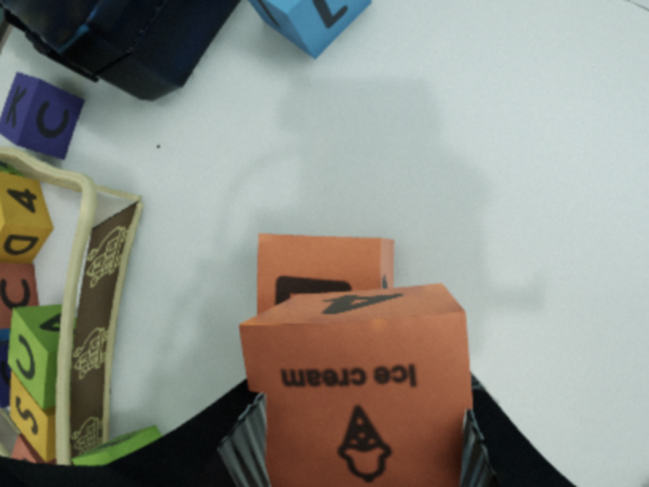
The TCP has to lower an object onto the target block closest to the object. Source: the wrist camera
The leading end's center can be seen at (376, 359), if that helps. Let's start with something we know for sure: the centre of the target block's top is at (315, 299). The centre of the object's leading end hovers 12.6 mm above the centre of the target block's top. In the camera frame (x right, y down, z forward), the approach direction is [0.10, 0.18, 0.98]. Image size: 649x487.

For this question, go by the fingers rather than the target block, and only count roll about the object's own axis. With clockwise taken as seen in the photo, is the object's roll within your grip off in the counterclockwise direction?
Yes

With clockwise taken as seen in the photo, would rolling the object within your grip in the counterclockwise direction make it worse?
Yes

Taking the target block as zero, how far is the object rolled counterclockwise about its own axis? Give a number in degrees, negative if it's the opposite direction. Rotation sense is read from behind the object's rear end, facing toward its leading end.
6

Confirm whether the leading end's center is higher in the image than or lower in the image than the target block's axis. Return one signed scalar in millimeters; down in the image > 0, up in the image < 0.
18

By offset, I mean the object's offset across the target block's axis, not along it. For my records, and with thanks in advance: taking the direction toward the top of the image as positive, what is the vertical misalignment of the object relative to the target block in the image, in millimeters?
-18 mm

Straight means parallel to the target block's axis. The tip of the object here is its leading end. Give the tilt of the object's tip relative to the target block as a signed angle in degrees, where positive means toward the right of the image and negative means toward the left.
-4°

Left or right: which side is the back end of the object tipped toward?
Right

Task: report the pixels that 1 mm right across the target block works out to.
2.5

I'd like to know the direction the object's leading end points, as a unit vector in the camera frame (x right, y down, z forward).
[0.02, 0.16, 0.99]

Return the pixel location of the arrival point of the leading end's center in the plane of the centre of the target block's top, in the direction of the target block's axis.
(381, 349)
